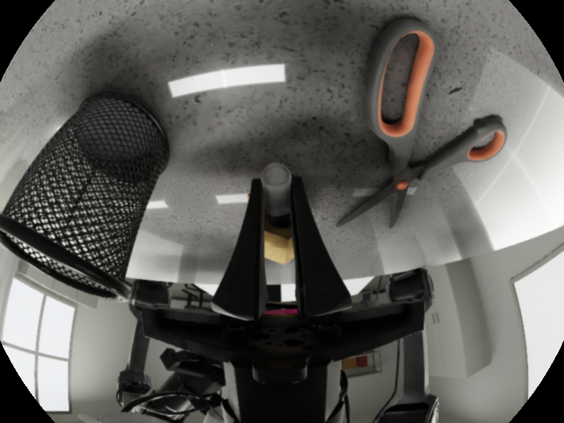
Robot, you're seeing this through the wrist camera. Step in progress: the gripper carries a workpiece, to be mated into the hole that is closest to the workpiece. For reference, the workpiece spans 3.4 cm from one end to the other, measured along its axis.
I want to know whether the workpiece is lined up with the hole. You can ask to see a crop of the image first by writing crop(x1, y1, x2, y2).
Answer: crop(200, 150, 310, 260)
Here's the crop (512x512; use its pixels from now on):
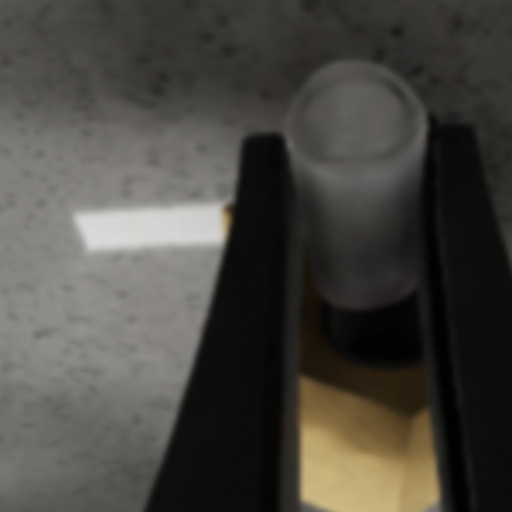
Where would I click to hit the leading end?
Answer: (365, 263)
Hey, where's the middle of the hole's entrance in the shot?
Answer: (391, 310)
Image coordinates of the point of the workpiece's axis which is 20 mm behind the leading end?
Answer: (359, 182)
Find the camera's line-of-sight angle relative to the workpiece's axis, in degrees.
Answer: 30
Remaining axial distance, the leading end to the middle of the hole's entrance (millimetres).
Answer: 7.9 mm
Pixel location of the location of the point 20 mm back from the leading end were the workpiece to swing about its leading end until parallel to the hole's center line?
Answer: (373, 166)
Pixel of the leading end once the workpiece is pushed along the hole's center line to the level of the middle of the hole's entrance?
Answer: (363, 296)
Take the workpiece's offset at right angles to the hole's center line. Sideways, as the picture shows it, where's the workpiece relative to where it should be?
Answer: Too far left
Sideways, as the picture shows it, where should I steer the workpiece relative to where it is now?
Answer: Further right
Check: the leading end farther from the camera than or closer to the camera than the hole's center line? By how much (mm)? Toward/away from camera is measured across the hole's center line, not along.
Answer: 2.1 mm farther
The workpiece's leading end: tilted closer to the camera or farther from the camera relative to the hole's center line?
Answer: Farther
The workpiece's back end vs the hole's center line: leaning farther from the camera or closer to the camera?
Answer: Closer
